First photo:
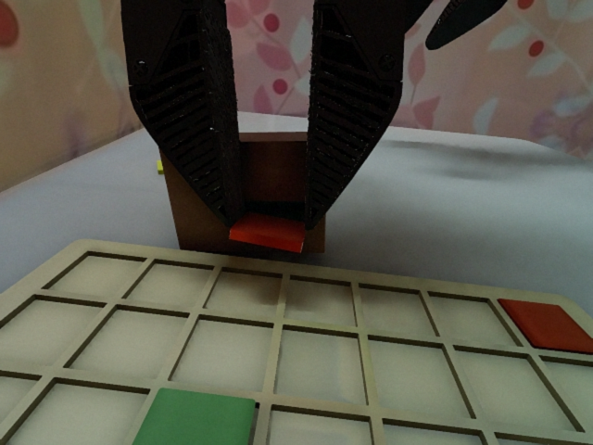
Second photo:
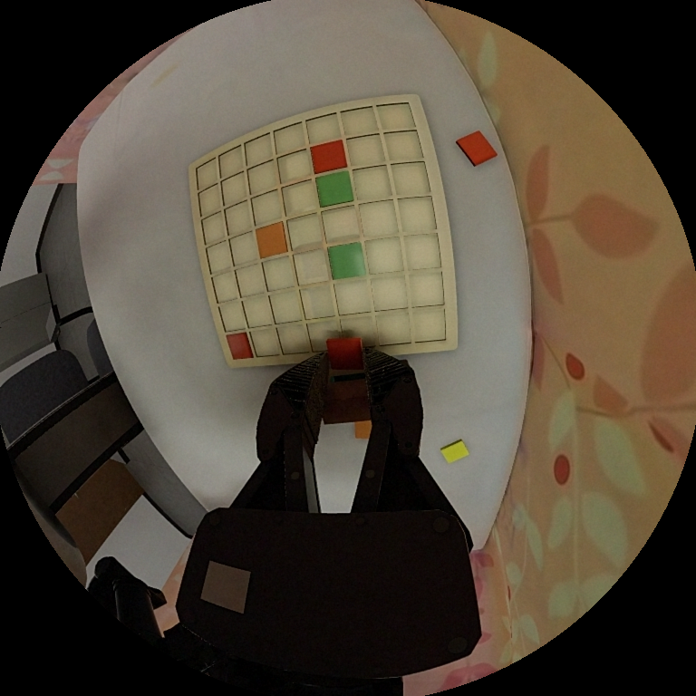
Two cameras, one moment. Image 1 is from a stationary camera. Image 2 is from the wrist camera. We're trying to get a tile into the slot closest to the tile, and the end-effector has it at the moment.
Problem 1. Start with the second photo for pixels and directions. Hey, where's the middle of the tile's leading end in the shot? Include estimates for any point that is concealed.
(348,368)
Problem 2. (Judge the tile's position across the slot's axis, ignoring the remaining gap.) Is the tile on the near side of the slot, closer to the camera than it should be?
No
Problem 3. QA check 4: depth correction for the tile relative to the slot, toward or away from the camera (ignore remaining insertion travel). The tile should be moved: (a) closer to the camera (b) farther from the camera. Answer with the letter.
a
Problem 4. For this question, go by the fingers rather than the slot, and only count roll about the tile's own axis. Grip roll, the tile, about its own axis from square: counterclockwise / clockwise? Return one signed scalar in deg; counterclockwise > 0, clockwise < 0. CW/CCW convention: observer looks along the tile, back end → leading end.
-10
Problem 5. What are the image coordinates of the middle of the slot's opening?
(352,376)
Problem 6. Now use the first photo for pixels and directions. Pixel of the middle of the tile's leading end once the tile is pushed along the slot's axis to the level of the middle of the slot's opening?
(279,213)
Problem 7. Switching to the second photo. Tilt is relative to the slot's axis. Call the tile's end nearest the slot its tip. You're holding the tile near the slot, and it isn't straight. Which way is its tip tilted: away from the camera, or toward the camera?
away
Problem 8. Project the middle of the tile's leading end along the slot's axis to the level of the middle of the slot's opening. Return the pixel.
(349,377)
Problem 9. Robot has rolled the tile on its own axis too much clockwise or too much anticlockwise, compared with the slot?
clockwise
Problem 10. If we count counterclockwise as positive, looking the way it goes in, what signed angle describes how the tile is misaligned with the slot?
-10°
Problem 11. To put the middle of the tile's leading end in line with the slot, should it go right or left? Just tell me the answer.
Right
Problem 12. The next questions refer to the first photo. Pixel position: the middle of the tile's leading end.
(276,221)
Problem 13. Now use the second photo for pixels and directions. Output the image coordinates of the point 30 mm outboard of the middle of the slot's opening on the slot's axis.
(347,340)
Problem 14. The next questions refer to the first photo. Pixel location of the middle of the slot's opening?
(273,212)
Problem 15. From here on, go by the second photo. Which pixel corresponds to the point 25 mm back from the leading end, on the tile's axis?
(343,339)
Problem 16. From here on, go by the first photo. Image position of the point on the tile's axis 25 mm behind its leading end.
(265,240)
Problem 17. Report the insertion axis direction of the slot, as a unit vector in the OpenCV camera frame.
[0.07, -0.44, 0.90]
